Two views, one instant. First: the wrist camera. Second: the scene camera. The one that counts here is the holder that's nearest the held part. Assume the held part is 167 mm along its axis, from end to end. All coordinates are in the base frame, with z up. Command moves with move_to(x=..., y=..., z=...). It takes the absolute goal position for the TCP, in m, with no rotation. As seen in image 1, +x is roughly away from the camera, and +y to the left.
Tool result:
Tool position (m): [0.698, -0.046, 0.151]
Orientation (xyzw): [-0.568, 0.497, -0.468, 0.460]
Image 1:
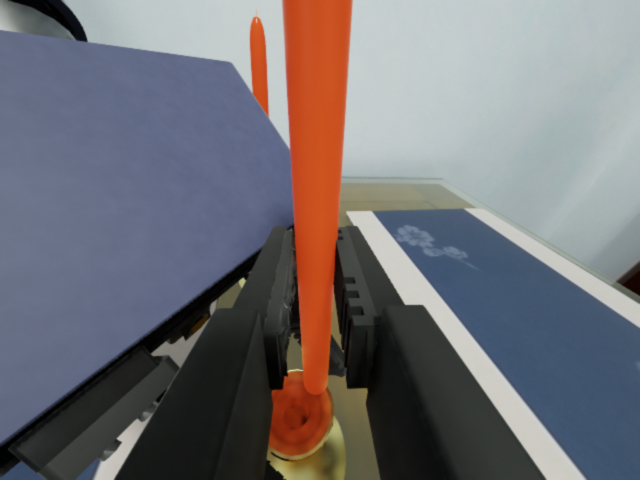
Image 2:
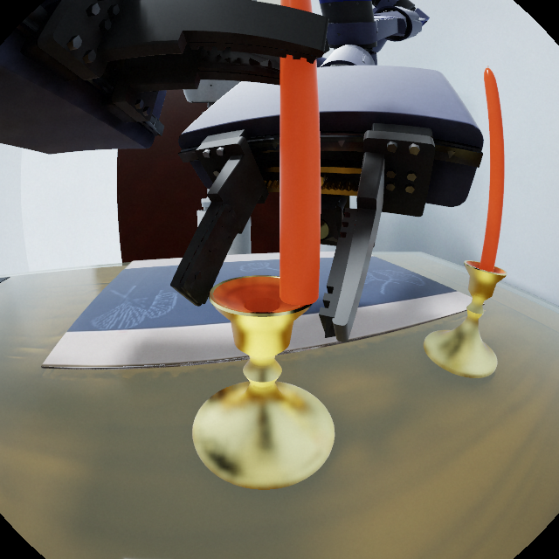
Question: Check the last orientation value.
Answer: [-0.568, 0.497, -0.468, 0.460]
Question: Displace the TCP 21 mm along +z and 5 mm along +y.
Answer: move_to(x=0.698, y=-0.041, z=0.172)
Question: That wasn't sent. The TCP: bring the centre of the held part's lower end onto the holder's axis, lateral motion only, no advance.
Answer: move_to(x=0.687, y=-0.038, z=0.151)
